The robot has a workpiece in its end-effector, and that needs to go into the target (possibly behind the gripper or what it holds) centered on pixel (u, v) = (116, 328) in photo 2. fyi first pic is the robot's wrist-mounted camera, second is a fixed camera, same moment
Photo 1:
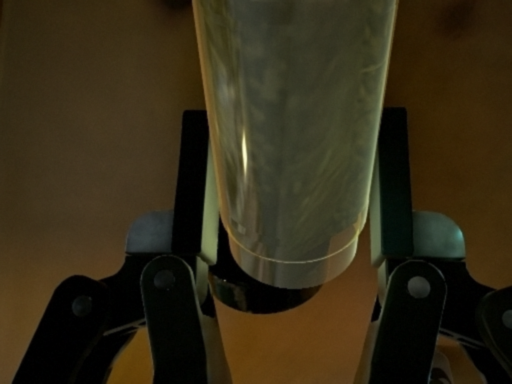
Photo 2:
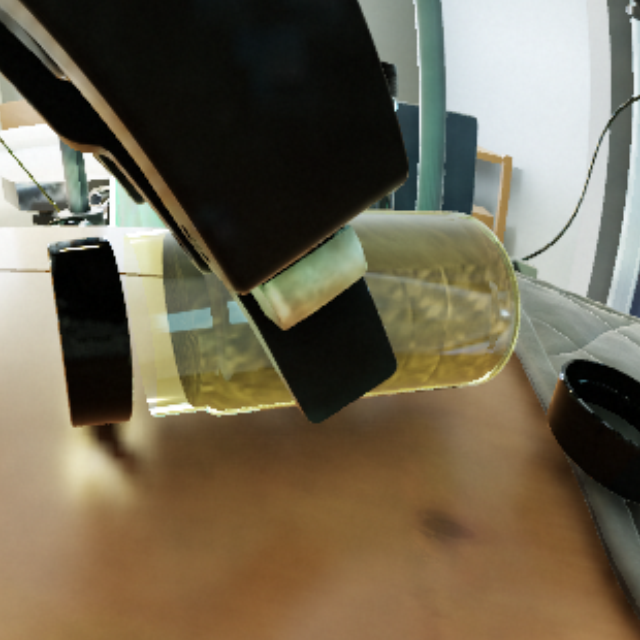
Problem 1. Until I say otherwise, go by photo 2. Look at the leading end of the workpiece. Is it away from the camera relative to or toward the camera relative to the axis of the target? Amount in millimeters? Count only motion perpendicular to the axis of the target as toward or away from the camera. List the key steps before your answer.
Photo 2: leading end at (139, 325), target at (116, 328)
Photo 1: leading end at (292, 236), target at (262, 234)
Let g be the gap along the axis, d the offset away from photo 2's camera, and s the offset downward in photo 2
s ≈ -0.2 mm
In photo 2 it looks 5.0 mm out along the axis: 0.99 g - 0.11 d = 5.0
In photo 1 it looks 9.3 mm across the axis (right is positive): -0.85 d + 0.53 s = 9.3
Solving: g = 3.8 mm, d = -11.1 mm
So: 11.1 mm toward

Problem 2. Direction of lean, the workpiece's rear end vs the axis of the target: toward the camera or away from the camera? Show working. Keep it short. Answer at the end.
Leading end at (139, 325)
50 mm back along its center line: (349, 304)
If it were straight, that would be at (344, 311)
The difference has a component of 5.7 px toward the camera
At about 2.06 px/mm, that's 5.7 / 2.06 = 2.8 mm
Its rear end leans asin(2.8 / 50) = 3° that way, so its leading end points away from the camera
So: toward

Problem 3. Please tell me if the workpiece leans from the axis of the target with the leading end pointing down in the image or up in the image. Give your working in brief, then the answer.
Leading end at (139, 325)
50 mm back along its center line: (349, 304)
If it were straight, that would be at (344, 311)
The difference has a component of 7.6 px up in the image
At about 4.33 px/mm, that's 7.6 / 4.33 = 1.8 mm
Its rear end leans asin(1.8 / 50) = 2° that way, so its leading end points down in the image
So: down
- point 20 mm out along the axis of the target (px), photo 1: (258, 187)
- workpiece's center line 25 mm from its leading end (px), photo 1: (293, 176)
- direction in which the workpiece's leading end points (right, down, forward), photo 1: [0.05, 0.73, 0.68]
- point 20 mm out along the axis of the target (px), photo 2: (199, 320)
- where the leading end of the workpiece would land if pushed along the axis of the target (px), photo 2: (122, 327)
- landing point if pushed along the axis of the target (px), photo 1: (293, 245)

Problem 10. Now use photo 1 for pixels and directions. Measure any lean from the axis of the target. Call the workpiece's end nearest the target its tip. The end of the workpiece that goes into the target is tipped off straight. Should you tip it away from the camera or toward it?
toward

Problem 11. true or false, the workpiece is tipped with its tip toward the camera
false
